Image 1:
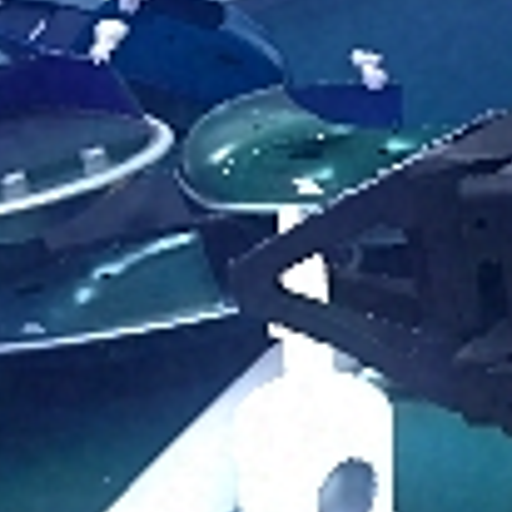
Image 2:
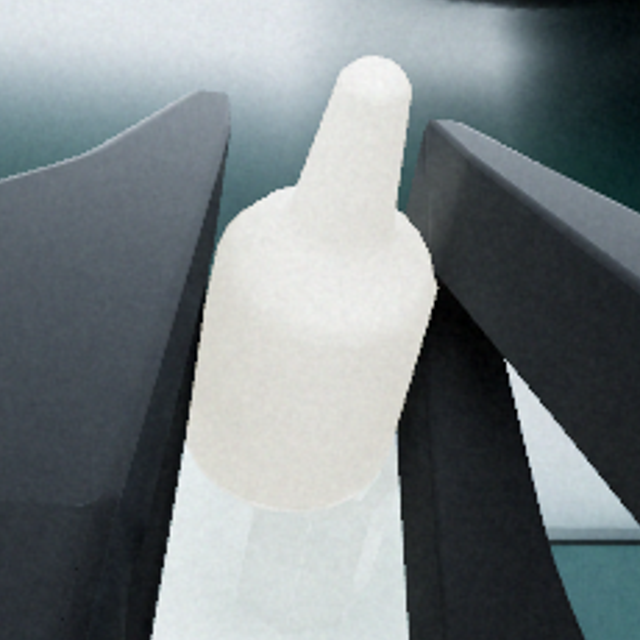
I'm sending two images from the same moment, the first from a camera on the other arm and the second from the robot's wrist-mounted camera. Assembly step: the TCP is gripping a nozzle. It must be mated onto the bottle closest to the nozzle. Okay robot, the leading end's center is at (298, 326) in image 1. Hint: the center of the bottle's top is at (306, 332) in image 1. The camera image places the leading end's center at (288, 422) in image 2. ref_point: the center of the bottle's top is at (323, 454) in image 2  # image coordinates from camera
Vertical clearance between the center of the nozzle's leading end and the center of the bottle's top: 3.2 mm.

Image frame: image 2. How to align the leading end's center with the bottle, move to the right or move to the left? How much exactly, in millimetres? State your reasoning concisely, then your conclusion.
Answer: Leading end at (288, 422), bottle at (323, 454)
Gap along the axis ≈ 3.2 mm
Pushed straight on, it lands at (283, 446)
Its miss has a component of 40.9 px to the left
Scale that way ≈ 12.08 px/mm
Offset = 40.9 / 12.08 = 3.4 mm
Final answer: 3.4 mm right
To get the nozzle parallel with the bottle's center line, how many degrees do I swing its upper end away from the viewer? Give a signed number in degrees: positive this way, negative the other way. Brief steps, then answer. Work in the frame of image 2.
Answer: If it were straight, the nozzle would be seen about 37° from end-on
It's seen about 39° from end-on
Its upper end leans 39 - 37 = 2° away from the viewer, so its leading end points toward the viewer
Final answer: -2
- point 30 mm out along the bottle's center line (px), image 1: (299, 234)
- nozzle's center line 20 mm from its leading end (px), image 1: (291, 260)
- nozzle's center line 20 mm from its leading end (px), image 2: (325, 245)
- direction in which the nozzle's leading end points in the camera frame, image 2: [-0.19, 0.78, 0.59]
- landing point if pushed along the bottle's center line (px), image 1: (299, 336)
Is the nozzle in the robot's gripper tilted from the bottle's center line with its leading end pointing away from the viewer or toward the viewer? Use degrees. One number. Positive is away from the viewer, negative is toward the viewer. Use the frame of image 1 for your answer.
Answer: -1
